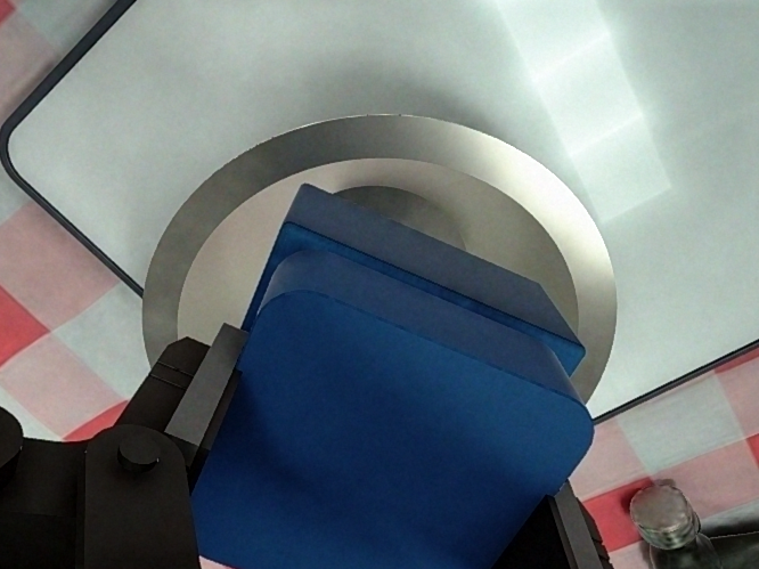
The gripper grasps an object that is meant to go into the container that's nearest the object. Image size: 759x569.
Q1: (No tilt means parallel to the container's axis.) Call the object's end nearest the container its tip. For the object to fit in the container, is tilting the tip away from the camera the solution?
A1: No

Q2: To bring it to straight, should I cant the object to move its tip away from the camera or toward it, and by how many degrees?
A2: Tip toward the camera, 10°

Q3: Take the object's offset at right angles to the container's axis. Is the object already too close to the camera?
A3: Yes

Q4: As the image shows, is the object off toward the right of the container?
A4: No

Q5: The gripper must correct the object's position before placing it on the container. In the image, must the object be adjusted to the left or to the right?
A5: To the right

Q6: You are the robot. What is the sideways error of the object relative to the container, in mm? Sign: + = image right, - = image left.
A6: -0.9 mm
